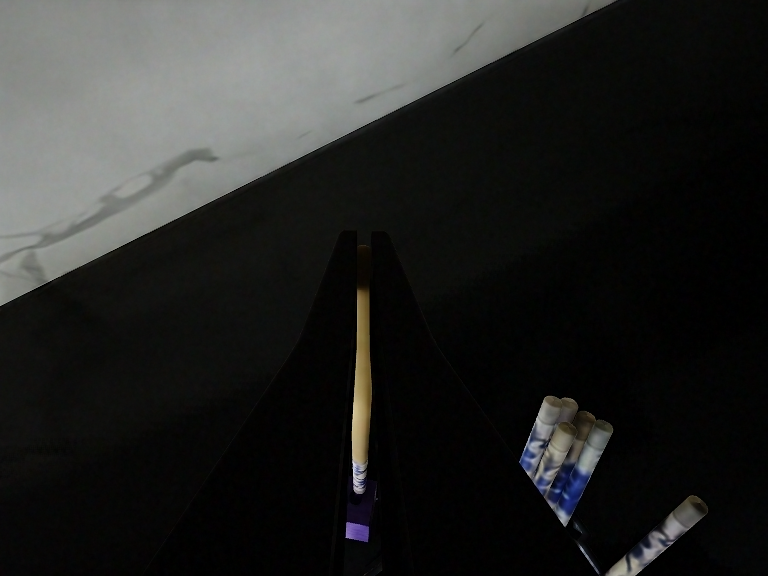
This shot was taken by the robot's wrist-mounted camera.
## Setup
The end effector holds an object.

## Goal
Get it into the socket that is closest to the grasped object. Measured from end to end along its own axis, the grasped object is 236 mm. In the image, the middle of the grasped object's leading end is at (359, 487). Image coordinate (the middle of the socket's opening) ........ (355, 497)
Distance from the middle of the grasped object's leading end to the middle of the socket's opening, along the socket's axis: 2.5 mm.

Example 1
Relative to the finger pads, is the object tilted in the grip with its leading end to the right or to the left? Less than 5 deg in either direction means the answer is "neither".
neither

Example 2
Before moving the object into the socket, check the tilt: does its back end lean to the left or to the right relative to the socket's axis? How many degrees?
0.3 deg right

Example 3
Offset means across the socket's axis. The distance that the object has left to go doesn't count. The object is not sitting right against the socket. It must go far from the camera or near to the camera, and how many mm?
Near to the camera, by 4.8 mm.

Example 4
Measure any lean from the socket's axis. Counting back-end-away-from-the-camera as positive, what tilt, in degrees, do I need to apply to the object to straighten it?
4.9 degrees

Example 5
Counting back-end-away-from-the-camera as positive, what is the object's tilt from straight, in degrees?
-4.9 degrees
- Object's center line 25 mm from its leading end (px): (359, 478)
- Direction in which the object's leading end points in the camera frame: [-0.04, 0.53, 0.85]
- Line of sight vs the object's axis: 10.8 deg
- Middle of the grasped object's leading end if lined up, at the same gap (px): (355, 496)
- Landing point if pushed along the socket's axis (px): (359, 489)
